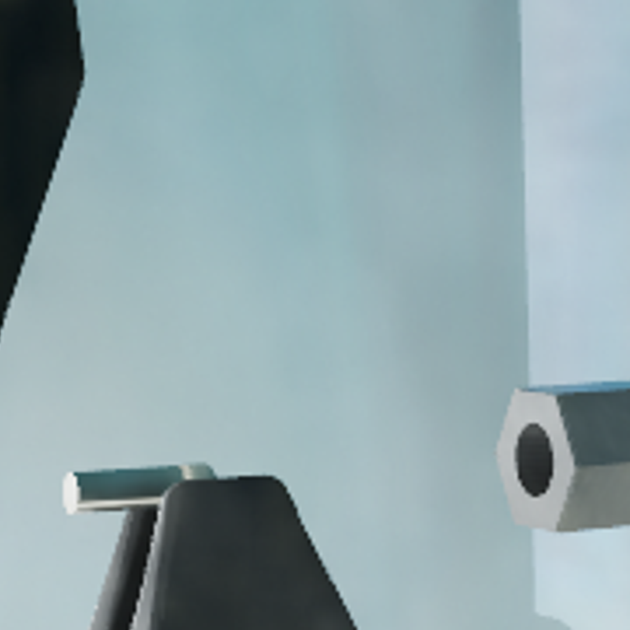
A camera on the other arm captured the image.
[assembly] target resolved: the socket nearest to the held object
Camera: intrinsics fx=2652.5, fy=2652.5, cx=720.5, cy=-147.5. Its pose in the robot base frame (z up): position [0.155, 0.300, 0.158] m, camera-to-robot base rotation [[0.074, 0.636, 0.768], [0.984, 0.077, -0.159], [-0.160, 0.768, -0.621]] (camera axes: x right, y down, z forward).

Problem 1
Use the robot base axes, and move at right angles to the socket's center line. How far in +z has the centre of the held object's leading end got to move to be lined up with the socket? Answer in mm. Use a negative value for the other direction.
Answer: 1
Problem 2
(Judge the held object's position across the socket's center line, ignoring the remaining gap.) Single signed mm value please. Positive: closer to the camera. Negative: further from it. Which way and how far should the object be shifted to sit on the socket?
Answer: 10
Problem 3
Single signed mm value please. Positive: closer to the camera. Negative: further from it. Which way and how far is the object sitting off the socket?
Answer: -10
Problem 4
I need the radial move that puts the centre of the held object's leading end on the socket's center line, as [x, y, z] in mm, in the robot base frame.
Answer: [-7.2, 6.3, 1.4]
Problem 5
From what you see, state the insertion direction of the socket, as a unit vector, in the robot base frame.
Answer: [0.54, 0.72, -0.44]
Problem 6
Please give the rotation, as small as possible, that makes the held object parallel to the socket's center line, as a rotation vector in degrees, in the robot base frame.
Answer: [-1, 0, -1]
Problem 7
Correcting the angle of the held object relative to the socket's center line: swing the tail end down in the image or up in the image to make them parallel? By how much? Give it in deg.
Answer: Down, 1°
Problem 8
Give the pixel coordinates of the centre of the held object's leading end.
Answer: (208, 497)
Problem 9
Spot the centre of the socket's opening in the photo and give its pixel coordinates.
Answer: (534, 459)
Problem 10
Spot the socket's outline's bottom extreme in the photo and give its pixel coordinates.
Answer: (536, 497)
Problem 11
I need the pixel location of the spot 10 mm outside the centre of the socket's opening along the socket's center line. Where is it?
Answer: (450, 467)
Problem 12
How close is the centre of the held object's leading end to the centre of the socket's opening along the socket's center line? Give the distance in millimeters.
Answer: 32 mm
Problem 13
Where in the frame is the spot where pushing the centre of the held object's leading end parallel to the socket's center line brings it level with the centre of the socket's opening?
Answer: (488, 472)
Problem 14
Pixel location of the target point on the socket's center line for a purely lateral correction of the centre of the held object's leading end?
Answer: (249, 484)
